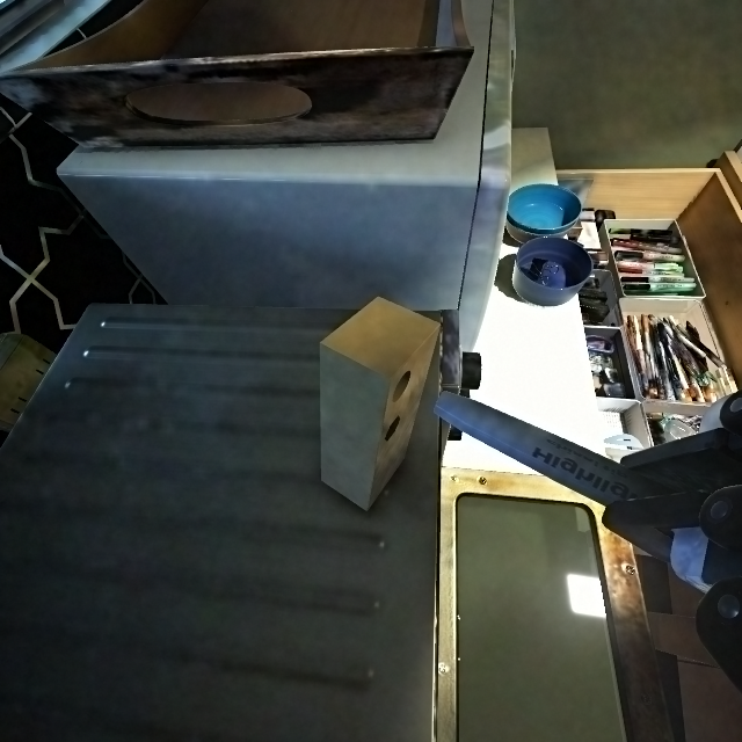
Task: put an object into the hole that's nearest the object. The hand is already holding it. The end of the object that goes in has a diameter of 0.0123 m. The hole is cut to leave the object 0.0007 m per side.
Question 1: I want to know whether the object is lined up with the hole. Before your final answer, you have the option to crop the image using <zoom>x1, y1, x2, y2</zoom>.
<zoom>380, 300, 570, 490</zoom>
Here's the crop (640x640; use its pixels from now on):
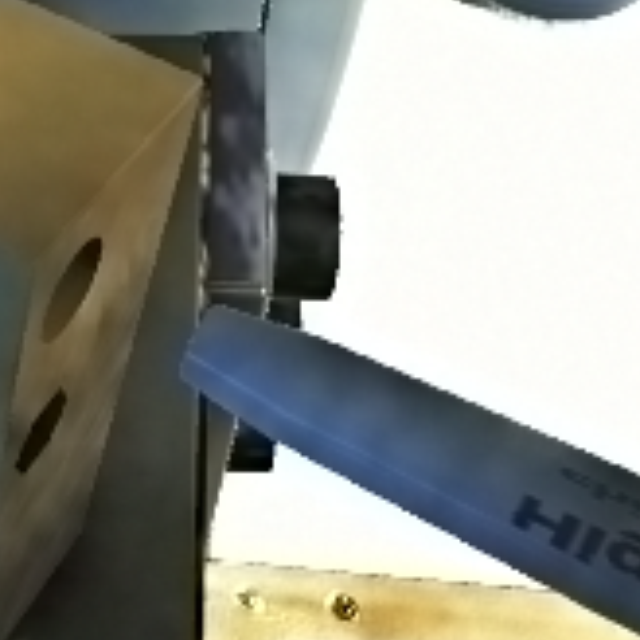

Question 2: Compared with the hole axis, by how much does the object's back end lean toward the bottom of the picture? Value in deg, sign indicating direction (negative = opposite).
-2

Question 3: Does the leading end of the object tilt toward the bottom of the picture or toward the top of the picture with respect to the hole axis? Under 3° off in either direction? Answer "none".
none

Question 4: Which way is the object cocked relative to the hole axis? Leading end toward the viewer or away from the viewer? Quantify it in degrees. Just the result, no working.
Away, 2°

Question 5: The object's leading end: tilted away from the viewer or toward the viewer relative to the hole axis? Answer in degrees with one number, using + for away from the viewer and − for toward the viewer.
2

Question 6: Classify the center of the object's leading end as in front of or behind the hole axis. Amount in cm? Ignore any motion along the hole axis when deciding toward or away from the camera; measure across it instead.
In front, 0.1 cm
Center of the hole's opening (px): [72, 290]
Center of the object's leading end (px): [197, 340]
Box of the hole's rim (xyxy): [41, 236, 102, 343]
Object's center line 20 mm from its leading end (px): [369, 423]
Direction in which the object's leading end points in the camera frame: [-0.83, -0.41, 0.37]
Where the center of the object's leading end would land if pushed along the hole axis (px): [77, 278]
